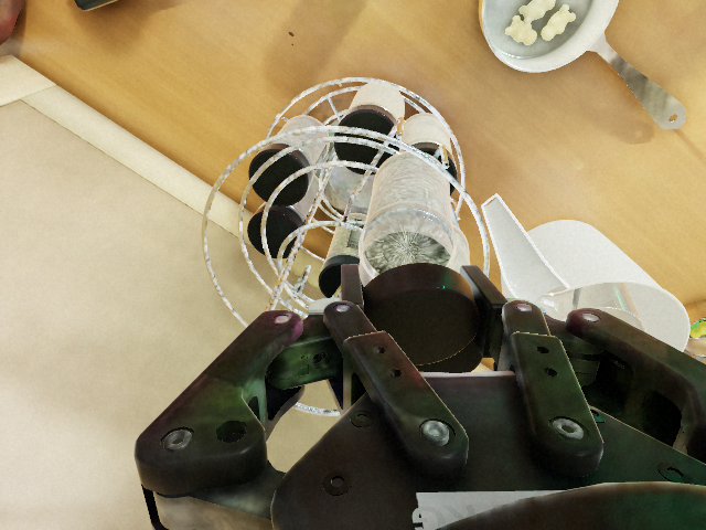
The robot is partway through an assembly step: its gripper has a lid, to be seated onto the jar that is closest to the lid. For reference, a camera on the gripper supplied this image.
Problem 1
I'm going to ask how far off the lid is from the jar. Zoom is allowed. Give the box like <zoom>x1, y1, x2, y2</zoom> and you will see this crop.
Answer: <zoom>290, 150, 550, 410</zoom>
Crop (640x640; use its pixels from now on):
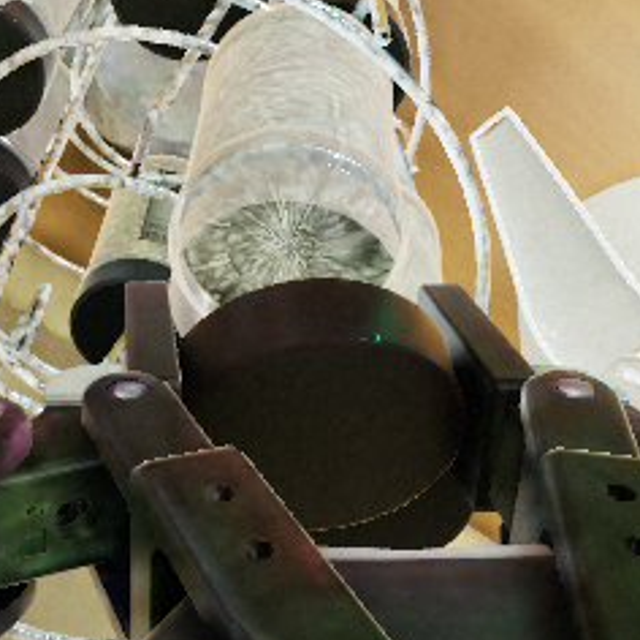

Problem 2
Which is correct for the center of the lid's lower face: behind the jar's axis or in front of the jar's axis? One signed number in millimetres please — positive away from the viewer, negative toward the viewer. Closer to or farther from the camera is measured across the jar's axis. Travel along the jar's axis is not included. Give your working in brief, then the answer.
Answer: Leading end at [304, 382], jar at [287, 255]
Gap along the axis ≈ 30.6 mm
Pushed straight on, it lands at [307, 273]
Its miss has a component of 17.0 px away from the viewer
Scale that way ≈ 4.57 px/mm
Offset = 17.0 / 4.57 = 3.7 mm
So: +3.7

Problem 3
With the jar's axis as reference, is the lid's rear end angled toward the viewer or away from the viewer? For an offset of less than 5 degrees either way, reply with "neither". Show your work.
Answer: If it were straight, the lid would be seen about 40° from end-on
It's seen about 48° from end-on
Its rear end leans 48 - 40 = 8° away from the viewer, so its leading end points toward the viewer
So: Away

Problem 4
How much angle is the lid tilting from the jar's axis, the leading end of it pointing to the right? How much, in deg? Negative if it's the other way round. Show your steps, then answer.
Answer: Leading end at [304, 382]
10 mm back along its center line: [314, 431]
If it were straight, that would be at [303, 426]
The difference has a component of 10.8 px to the right
At about 6.72 px/mm, that's 10.8 / 6.72 = 1.6 mm
Its rear end leans asin(1.6 / 10) = 9° that way, so its leading end points to the left
So: -9
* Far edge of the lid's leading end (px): [297, 471]
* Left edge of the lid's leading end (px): [164, 391]
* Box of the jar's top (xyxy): [168, 147, 411, 350]
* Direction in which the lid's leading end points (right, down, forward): [-0.03, -0.66, 0.75]
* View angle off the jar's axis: 33 degrees
